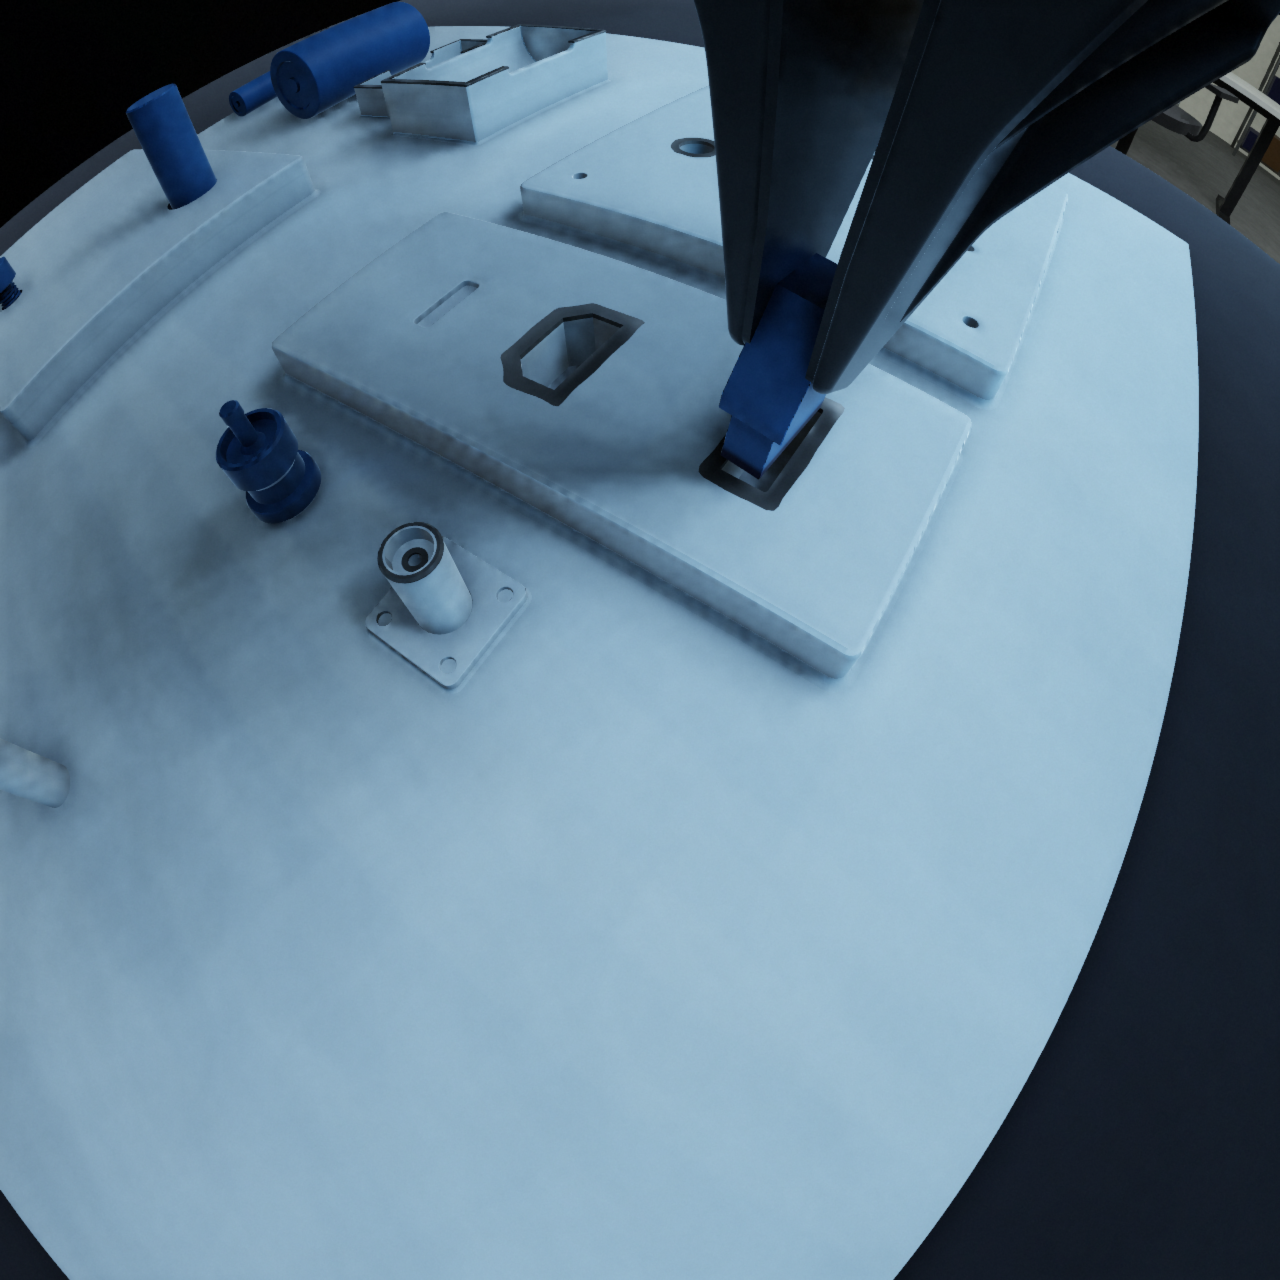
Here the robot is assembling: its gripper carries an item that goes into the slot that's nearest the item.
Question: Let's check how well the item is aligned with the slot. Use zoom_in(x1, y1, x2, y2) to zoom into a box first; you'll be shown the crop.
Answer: zoom_in(640, 230, 960, 550)
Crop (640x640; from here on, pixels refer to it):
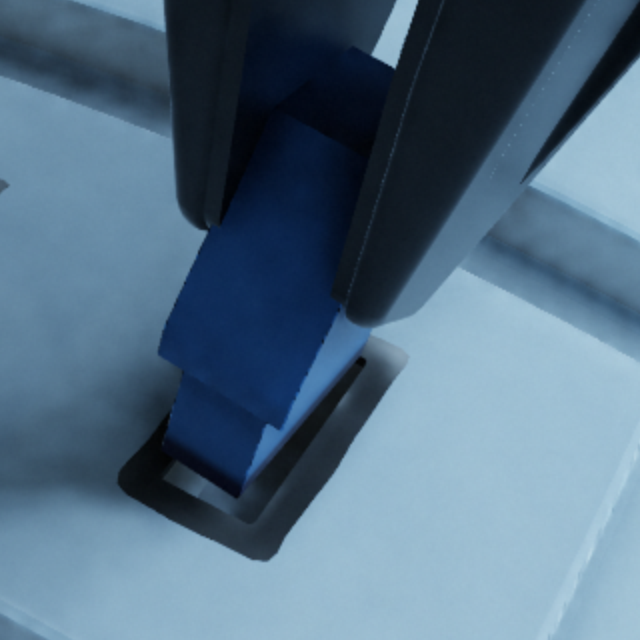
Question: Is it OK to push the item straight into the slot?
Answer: Not yet. Tilt the item's rear end 5 degrees left, pivoting on its lower end. Twist it 3 degrees counterclockwise, as seen from its rear end. Then guide it straight in.
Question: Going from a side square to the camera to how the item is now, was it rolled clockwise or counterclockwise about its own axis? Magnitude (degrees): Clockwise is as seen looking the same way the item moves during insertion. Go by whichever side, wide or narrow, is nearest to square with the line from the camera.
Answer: 16 degrees clockwise
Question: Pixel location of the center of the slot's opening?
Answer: (269, 415)
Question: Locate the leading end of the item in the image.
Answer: (266, 398)
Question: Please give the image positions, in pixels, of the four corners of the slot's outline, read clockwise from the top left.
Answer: (283, 317), (370, 360), (252, 527), (156, 477)
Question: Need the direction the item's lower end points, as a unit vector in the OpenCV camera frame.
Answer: [-0.07, 0.37, 0.92]
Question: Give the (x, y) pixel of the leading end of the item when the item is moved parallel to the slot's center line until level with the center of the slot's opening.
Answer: (263, 411)
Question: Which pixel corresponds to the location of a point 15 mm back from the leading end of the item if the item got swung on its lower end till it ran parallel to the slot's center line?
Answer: (300, 242)
